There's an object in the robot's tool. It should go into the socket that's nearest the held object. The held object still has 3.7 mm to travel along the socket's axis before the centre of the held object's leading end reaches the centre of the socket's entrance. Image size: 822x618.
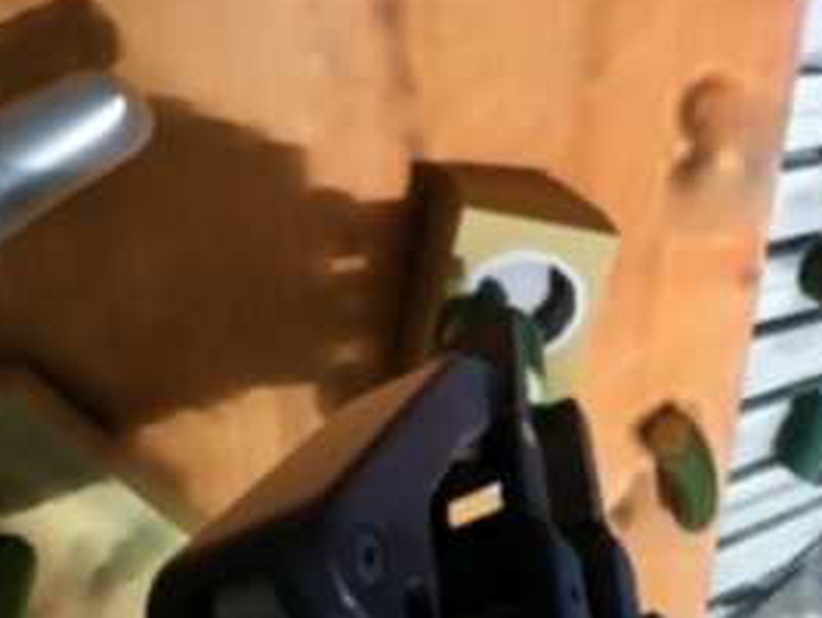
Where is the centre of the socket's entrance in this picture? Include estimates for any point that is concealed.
(523, 306)

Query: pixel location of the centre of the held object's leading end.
(493, 344)

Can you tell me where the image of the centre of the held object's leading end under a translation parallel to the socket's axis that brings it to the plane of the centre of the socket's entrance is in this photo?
(492, 337)

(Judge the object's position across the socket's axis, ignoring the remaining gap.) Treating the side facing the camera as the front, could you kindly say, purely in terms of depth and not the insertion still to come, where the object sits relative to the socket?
Behind it

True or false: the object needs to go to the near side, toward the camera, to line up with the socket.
True

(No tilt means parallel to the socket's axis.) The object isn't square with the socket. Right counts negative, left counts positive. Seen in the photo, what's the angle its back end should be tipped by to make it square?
-9°
